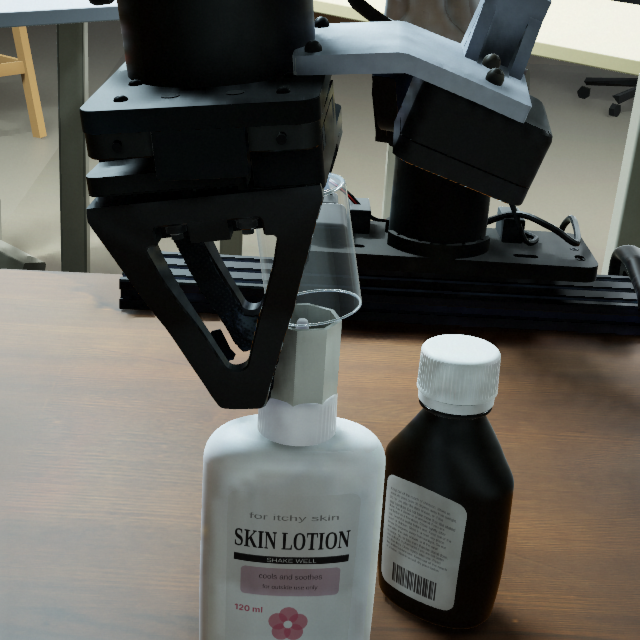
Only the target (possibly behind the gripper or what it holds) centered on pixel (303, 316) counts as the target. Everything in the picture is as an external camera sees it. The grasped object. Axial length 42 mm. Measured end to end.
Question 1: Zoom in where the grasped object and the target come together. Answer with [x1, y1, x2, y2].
[230, 210, 420, 400]
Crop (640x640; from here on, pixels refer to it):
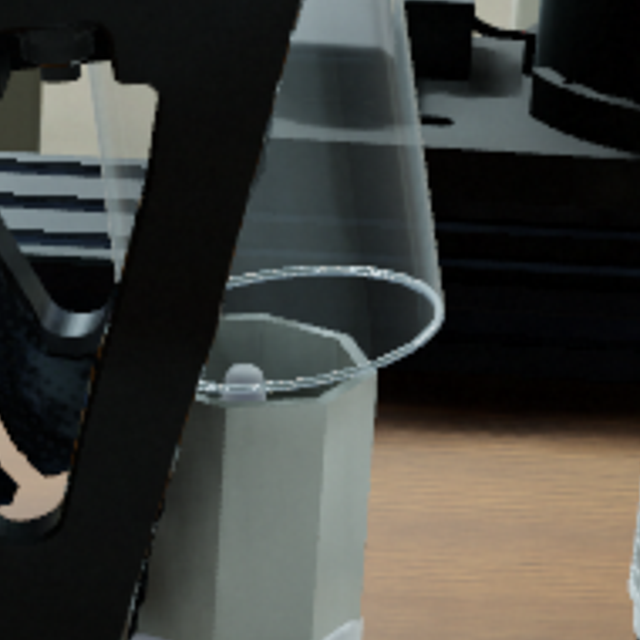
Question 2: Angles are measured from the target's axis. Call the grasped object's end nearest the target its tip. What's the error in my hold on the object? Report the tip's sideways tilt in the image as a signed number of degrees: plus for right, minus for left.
10°
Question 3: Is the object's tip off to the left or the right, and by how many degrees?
The right, 10°
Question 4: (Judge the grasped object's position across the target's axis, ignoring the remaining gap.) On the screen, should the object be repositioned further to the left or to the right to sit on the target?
It should be repositioned further to the left.
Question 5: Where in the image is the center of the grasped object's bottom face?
(285, 330)
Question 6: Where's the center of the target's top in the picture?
(245, 359)
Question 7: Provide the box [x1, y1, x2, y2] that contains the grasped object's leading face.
[127, 271, 444, 393]
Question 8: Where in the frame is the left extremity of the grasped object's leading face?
(126, 348)
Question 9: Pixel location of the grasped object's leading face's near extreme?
(282, 391)
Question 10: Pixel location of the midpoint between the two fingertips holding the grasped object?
(55, 543)
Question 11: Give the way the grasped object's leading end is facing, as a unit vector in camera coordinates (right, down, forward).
[0.12, 0.92, 0.37]
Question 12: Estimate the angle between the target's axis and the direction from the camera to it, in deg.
69
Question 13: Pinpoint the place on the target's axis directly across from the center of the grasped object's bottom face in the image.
(247, 325)
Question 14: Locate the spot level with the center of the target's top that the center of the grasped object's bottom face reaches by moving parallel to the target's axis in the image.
(283, 363)
